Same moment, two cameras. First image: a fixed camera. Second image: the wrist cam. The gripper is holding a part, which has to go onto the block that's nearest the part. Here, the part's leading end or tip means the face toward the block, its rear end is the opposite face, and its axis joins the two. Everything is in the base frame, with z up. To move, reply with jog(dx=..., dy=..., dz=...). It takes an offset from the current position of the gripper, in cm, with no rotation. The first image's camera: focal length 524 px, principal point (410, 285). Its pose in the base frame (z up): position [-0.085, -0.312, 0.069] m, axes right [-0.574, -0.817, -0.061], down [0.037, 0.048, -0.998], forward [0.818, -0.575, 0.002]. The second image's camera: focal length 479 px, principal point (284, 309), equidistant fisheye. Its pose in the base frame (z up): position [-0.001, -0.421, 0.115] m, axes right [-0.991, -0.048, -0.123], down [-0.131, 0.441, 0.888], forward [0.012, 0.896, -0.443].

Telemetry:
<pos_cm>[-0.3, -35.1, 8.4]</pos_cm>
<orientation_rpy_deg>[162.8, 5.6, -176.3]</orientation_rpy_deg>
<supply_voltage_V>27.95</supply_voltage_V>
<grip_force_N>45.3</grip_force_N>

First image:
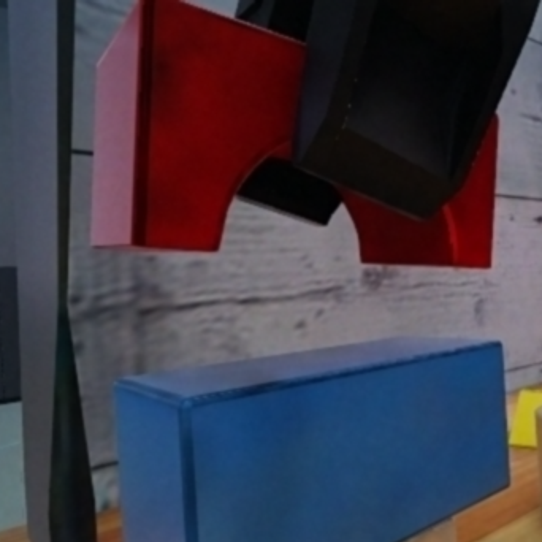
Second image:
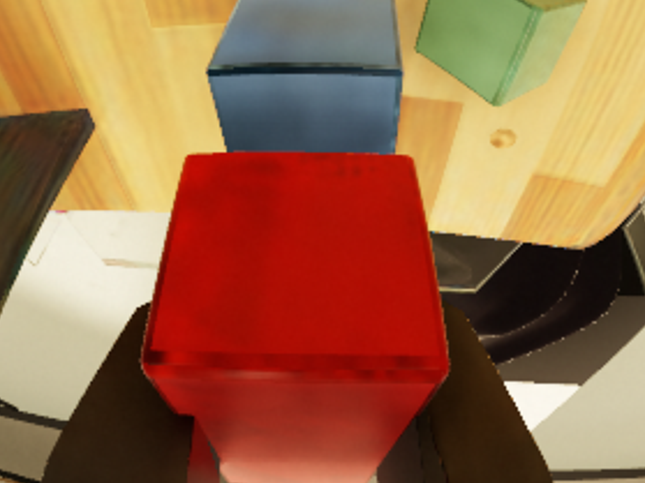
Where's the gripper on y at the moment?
-35.1 cm
